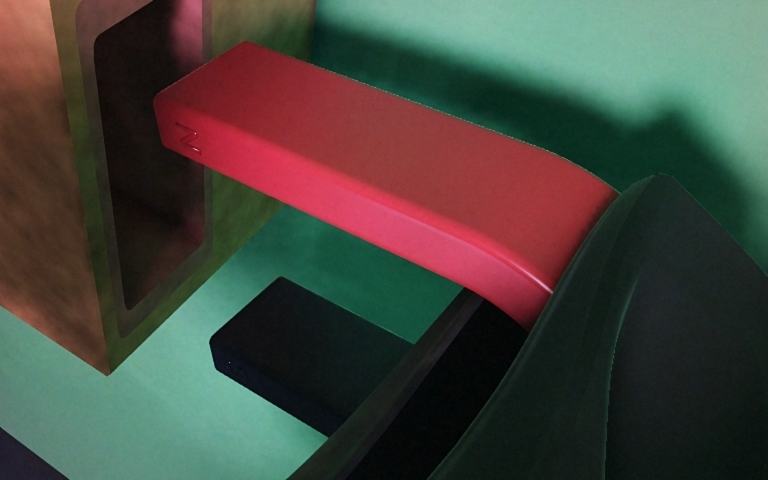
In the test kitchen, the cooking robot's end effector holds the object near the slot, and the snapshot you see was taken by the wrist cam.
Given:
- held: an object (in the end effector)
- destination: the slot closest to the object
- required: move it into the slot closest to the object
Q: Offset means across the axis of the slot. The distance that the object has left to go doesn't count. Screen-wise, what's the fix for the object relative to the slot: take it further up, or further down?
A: Take it further up on the screen.
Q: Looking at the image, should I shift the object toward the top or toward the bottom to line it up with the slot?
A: Shift it toward the top of the image.
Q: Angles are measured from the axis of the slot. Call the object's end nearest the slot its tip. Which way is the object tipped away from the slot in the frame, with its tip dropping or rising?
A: dropping
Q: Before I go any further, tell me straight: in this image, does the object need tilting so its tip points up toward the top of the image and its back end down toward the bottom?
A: Yes
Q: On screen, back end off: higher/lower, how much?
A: Higher, 3°
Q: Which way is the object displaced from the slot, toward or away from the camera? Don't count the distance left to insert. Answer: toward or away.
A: away
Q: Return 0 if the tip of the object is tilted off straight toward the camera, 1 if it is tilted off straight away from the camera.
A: 1
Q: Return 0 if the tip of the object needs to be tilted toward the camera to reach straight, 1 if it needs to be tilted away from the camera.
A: 0
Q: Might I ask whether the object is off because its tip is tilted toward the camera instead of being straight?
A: No
